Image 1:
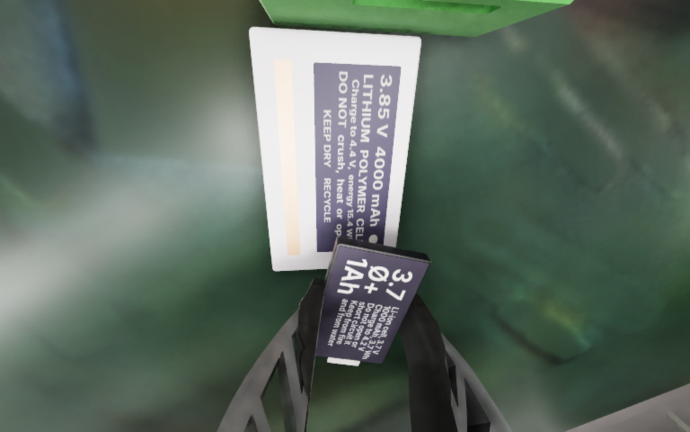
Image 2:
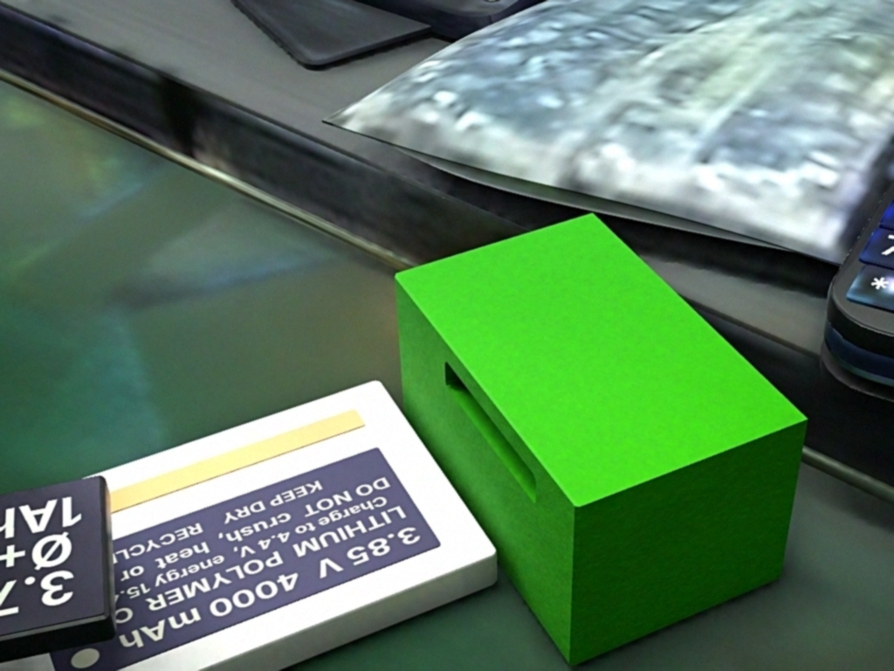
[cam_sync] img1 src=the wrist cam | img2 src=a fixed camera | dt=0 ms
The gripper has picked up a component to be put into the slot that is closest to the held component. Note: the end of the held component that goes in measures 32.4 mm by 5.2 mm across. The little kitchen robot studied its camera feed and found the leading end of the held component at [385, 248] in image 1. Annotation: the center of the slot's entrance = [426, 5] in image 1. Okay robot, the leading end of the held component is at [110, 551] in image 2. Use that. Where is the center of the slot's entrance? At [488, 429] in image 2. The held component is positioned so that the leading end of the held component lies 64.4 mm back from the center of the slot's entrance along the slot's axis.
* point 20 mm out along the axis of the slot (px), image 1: [414, 101]
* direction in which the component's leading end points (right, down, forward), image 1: [0.26, -0.88, -0.40]
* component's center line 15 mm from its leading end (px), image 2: [12, 571]
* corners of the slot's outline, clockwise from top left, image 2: [444, 358], [536, 477], [535, 505], [445, 386]
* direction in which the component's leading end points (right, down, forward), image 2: [0.97, -0.18, 0.14]
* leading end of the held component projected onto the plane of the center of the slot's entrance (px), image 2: [479, 421]
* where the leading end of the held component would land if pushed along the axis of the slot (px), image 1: [411, 5]
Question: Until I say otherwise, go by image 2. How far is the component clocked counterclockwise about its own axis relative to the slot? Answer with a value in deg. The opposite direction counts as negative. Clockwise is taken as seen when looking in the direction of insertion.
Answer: 2
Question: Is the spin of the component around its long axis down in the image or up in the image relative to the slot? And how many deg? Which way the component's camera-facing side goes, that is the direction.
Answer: up, 2°
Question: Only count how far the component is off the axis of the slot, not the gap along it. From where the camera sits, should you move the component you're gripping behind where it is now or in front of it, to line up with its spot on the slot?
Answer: In front
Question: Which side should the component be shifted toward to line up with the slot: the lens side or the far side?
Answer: the lens side
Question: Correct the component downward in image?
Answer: Yes
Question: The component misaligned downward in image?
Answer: No
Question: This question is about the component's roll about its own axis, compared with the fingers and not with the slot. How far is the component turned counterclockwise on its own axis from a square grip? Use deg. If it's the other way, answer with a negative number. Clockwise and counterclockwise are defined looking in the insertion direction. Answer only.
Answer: 0
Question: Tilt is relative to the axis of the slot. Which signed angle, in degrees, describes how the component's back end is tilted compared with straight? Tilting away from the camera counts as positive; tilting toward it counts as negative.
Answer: +10°
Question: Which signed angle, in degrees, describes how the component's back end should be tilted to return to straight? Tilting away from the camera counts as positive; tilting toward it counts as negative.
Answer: -10°
